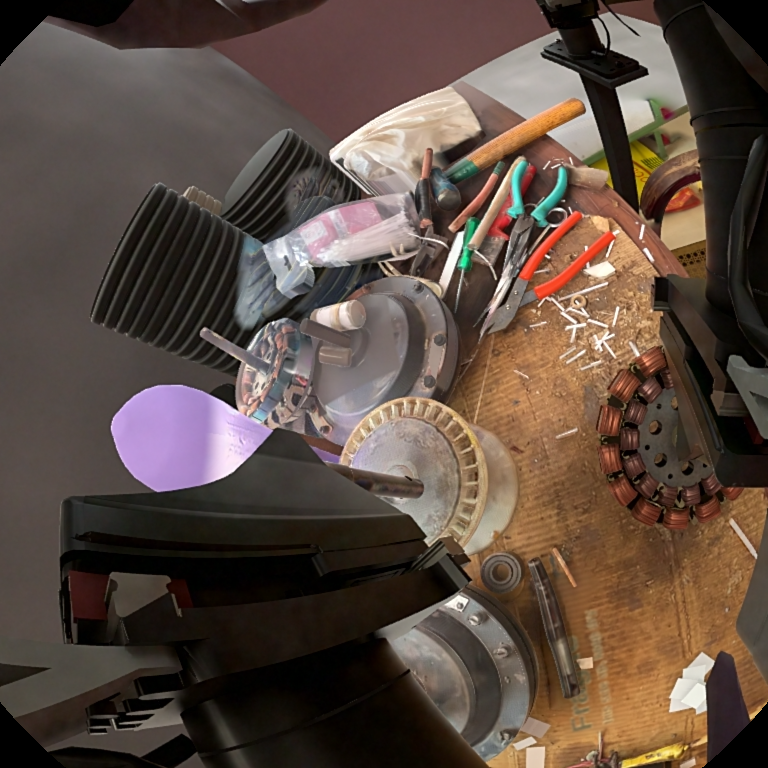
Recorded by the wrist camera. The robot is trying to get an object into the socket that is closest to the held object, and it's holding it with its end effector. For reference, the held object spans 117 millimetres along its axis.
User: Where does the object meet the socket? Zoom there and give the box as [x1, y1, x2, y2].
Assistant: [350, 440, 480, 570]
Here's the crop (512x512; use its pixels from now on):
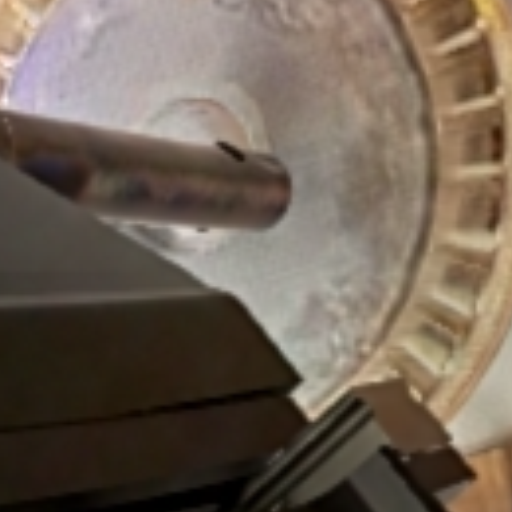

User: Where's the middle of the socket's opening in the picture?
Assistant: [189, 173]

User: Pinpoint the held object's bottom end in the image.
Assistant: [258, 192]

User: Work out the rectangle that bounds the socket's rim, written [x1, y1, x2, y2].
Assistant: [128, 97, 254, 249]

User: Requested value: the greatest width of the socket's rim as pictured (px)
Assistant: 153

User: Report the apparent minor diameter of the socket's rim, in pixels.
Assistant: 125

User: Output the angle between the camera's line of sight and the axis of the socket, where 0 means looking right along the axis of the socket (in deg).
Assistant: 36

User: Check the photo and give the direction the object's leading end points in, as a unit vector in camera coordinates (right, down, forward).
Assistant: [0.62, 0.30, 0.72]

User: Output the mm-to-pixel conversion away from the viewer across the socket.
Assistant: 4.6

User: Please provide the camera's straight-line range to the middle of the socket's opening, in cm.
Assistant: 24.3 cm

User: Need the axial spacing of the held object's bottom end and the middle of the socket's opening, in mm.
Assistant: 0

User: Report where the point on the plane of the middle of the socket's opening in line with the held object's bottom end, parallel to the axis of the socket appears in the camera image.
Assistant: [259, 192]

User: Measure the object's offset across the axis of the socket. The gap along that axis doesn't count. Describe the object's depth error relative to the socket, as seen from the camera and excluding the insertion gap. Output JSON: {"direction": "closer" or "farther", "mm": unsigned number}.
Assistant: {"direction": "closer", "mm": 15}

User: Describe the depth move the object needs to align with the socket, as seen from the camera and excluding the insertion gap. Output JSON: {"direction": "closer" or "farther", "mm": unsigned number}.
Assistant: {"direction": "farther", "mm": 15}
